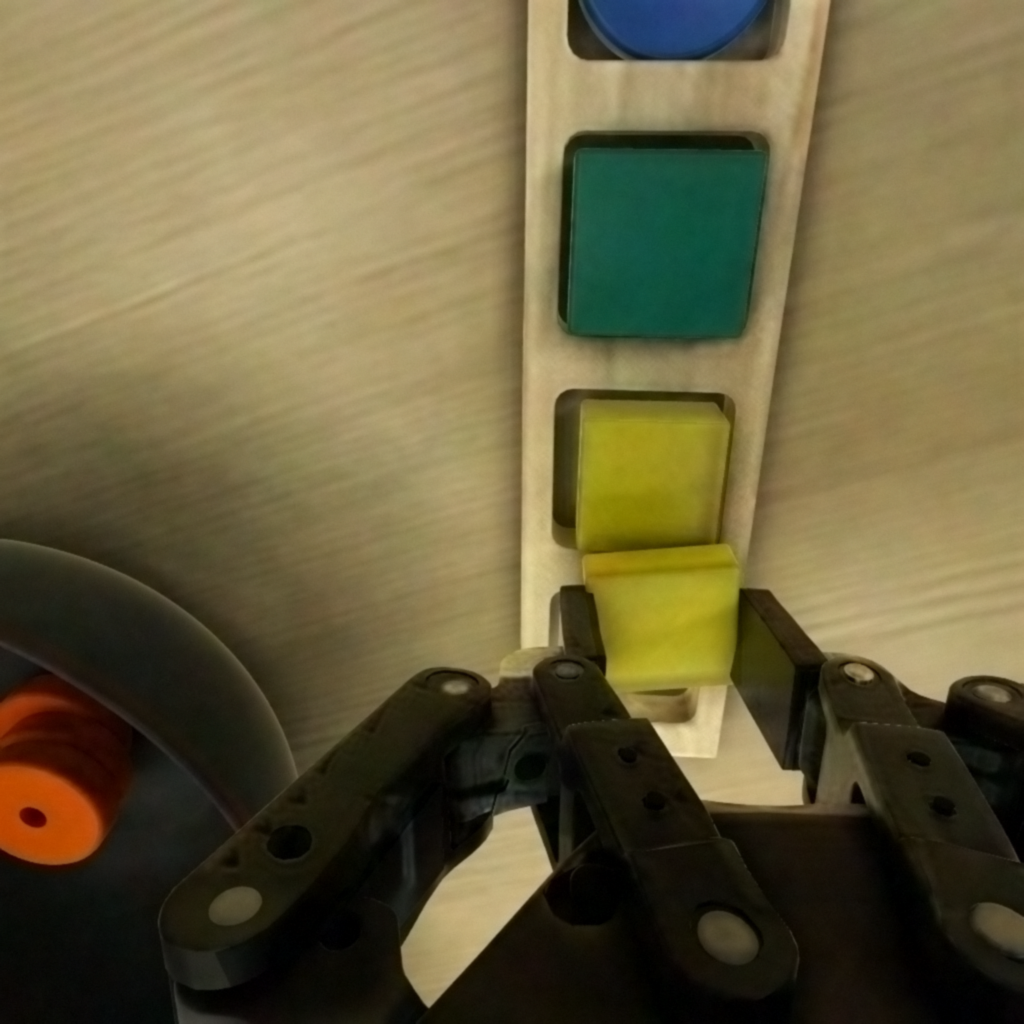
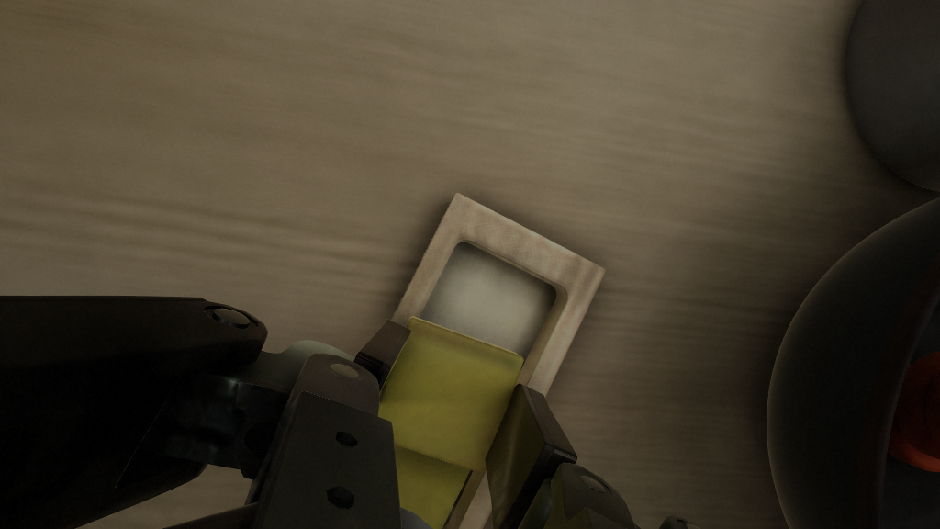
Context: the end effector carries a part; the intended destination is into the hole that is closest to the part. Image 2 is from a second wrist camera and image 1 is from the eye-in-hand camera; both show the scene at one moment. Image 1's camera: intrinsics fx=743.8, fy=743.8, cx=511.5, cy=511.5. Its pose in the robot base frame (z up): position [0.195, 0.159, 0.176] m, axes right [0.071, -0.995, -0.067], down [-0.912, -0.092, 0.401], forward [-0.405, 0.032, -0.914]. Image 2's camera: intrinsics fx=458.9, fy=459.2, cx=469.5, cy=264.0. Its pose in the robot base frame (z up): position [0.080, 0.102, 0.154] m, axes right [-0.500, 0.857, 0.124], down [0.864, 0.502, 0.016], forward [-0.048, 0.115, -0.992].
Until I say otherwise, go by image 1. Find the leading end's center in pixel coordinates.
(656, 606)
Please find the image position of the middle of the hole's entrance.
(625, 659)
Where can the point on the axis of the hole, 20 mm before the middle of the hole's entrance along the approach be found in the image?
(631, 709)
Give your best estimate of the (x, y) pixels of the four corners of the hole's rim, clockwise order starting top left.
(549, 589), (712, 595), (695, 724), (545, 717)
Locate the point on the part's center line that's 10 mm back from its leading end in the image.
(662, 632)
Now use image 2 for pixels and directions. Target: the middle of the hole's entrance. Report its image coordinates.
(489, 321)
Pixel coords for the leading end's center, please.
(445, 387)
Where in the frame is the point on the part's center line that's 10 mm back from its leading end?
(447, 395)
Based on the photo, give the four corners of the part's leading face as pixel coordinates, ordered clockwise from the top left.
(410, 314), (517, 352), (480, 460), (370, 424)
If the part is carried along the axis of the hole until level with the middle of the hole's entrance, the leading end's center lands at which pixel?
(443, 378)
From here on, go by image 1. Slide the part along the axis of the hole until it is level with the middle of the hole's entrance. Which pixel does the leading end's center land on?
(651, 585)
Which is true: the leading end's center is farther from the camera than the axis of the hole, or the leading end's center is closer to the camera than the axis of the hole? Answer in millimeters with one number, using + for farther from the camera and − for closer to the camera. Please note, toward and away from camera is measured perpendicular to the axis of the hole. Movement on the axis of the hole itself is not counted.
-20
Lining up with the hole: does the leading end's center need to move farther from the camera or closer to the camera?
farther
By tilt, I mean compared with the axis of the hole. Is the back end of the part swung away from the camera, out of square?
Yes
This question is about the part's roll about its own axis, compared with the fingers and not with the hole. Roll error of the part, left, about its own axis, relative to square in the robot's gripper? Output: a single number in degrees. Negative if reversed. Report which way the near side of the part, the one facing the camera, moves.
+6.2
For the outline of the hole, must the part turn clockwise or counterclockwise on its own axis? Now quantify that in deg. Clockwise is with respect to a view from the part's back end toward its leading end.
clockwise, 6.1°
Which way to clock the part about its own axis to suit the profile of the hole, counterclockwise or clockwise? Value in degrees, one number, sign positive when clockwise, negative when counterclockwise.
+6.1
